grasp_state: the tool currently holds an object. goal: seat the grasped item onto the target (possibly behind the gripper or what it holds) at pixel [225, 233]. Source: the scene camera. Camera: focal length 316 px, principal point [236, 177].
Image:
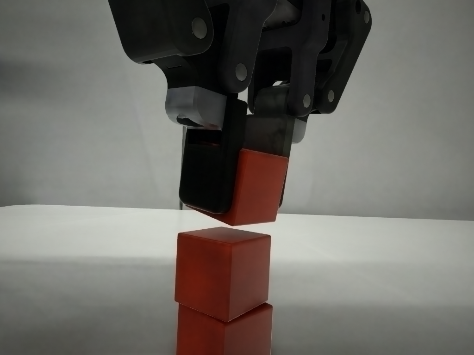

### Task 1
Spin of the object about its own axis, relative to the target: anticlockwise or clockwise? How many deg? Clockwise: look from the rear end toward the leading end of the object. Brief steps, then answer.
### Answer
Across its leading end, its midline runs from [208, 205] to [256, 224]
Matched to the target, that would run from [206, 205] to [257, 224]
So it's rolled about 4° clockwise
Answer: Clockwise, 4 deg
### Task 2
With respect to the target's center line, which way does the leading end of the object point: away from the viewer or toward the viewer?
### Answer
Away
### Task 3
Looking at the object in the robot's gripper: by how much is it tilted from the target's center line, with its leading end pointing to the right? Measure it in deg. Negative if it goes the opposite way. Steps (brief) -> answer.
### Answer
Leading end at [230, 214]
20 mm back along its center line: [240, 163]
If it were straight, that would be at [232, 162]
The difference has a component of 7.4 px to the right
At about 2.63 px/mm, that's 7.4 / 2.63 = 2.8 mm
Its rear end leans asin(2.8 / 20) = 8° that way, so its leading end points to the left
Answer: -8
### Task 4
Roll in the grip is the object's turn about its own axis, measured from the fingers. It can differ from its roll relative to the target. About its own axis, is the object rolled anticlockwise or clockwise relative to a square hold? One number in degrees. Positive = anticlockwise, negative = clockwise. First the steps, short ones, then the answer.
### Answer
Across its leading end, its midline runs from [208, 205] to [256, 224]
Square in the fingers, that would run from [209, 205] to [255, 224]
So it's rolled about 2° anticlockwise
Answer: 2
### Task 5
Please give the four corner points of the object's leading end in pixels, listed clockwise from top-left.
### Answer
[183, 206], [229, 204], [276, 222], [232, 227]
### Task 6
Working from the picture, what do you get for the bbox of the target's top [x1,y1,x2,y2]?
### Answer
[176, 225, 272, 244]
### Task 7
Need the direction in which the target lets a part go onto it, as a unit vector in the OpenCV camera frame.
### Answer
[-0.05, 1.00, 0.00]
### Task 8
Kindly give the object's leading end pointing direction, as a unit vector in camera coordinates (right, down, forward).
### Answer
[-0.19, 0.98, 0.11]
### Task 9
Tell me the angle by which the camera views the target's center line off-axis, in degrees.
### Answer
80 deg
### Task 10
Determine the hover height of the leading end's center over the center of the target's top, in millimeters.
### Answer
7.1 mm
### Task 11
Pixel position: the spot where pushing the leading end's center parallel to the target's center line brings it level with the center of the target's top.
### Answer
[229, 232]
